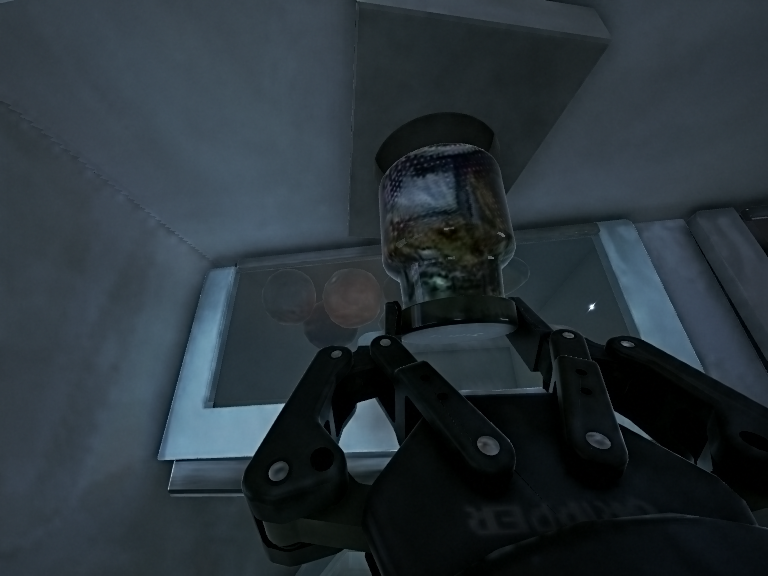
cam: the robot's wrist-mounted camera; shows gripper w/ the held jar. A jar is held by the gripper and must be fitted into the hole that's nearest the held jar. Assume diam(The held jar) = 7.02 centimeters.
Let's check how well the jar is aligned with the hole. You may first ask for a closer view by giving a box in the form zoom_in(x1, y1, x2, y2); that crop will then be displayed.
zoom_in(230, 0, 620, 390)
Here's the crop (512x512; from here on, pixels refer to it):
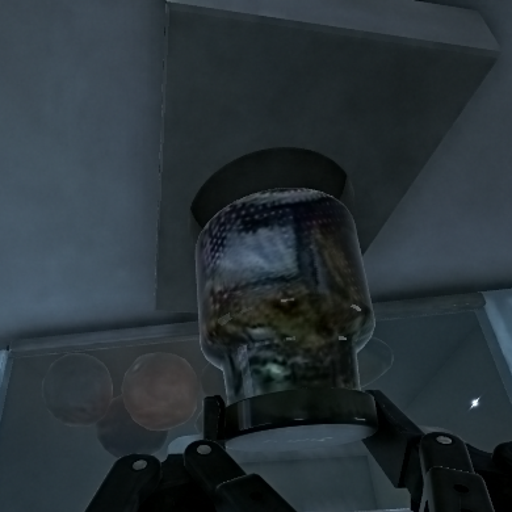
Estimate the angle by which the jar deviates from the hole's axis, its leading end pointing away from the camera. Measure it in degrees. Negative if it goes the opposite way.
-7
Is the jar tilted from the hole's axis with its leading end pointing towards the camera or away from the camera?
towards
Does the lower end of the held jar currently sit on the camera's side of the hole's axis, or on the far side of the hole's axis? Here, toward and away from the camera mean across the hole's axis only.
far side
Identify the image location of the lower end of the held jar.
[272, 241]
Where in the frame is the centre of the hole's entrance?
[269, 223]
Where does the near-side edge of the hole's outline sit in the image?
[259, 150]
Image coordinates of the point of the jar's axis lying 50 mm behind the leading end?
[285, 343]
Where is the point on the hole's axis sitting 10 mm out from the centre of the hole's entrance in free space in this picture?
[271, 240]
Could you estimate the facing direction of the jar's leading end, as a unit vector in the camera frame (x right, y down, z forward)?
[-0.05, -0.95, 0.32]
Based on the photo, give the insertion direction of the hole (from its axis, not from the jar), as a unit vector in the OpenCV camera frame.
[-0.02, -0.90, 0.43]
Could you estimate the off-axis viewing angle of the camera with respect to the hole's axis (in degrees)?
45 degrees
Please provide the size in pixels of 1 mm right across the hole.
2.3
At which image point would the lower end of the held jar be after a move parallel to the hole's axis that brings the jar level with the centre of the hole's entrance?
[270, 232]
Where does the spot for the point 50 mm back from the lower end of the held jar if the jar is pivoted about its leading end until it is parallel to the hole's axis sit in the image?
[284, 336]
